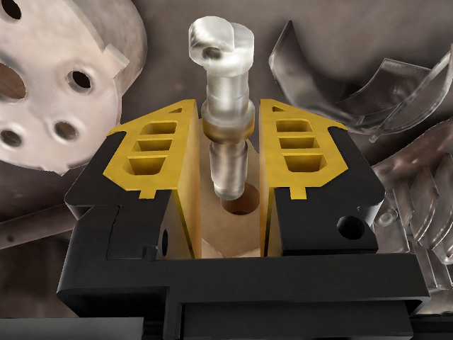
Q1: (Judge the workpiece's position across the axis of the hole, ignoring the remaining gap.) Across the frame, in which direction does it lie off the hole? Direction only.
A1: left
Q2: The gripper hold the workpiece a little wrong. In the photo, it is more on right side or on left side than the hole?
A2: Left side
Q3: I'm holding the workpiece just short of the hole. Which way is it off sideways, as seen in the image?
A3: Left.
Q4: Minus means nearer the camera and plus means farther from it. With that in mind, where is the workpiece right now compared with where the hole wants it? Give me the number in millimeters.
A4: +3 mm
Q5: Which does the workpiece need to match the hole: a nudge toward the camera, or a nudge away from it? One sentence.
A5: It needs a nudge toward the camera.
